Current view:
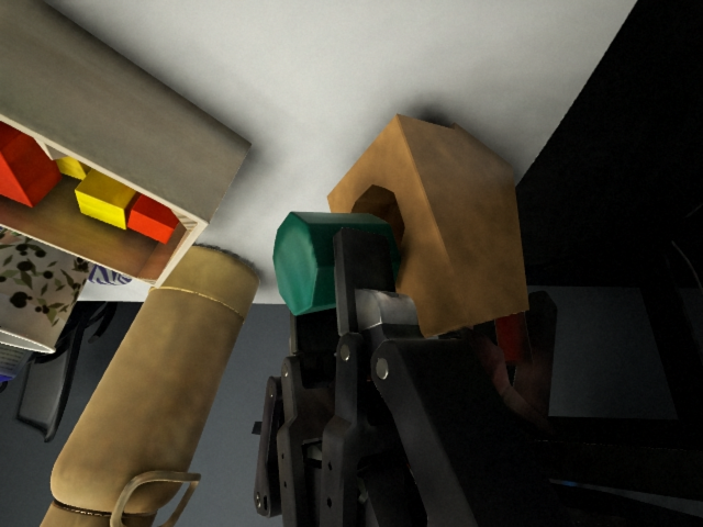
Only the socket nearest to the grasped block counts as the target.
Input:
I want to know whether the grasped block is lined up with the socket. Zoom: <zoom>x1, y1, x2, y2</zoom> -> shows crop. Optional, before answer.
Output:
<zoom>190, 80, 470, 360</zoom>
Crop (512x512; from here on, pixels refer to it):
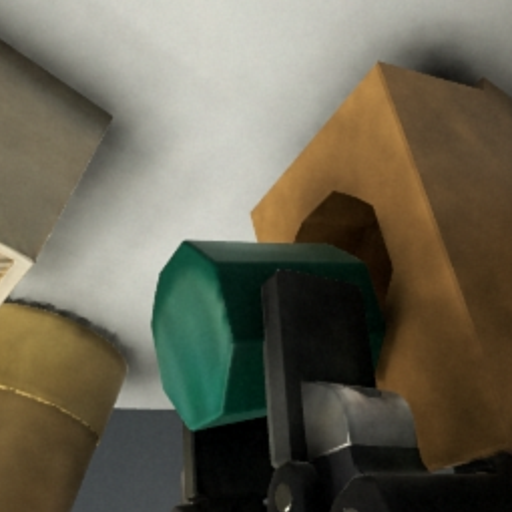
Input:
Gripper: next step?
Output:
Move the grasped block 0.0136 m up in the image and 0.0030 m away from the camera. Then slide it straight in.
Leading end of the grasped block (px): (331, 326)
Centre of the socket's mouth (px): (334, 273)
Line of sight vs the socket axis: 52°
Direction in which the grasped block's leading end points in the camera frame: [0.82, -0.06, 0.57]
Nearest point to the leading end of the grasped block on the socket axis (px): (323, 272)
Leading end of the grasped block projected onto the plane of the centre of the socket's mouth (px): (342, 325)
